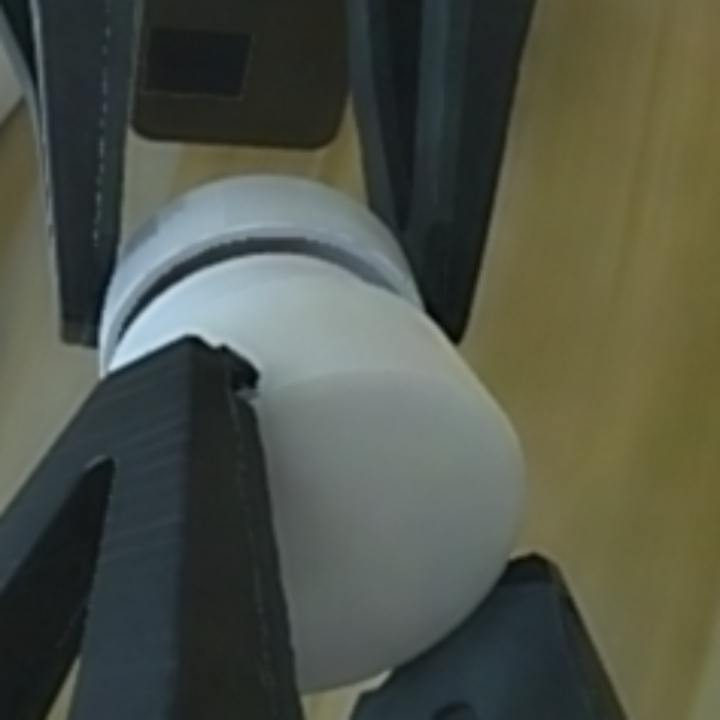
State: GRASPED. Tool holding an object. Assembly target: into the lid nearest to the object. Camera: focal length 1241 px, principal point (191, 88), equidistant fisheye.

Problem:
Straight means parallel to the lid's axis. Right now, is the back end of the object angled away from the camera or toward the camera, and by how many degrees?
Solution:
Toward the camera, 3 degrees

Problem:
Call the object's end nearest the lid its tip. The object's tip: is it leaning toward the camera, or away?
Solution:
away

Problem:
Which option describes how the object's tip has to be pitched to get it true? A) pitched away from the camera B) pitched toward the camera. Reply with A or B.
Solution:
B

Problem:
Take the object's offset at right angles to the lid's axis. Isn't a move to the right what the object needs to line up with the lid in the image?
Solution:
Yes

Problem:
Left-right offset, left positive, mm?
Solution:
1 mm

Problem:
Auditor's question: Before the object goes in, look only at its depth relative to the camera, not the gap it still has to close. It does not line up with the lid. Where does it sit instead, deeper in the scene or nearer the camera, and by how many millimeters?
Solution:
Nearer the camera, 4 mm

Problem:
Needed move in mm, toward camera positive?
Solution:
-4 mm

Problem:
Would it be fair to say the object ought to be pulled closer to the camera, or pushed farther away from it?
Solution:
pushed

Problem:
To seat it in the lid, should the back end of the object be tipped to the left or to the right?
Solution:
left

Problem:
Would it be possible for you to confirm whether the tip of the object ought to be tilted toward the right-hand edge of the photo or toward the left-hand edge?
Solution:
It ought to be tilted toward the right-hand edge.

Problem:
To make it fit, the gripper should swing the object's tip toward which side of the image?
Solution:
Right
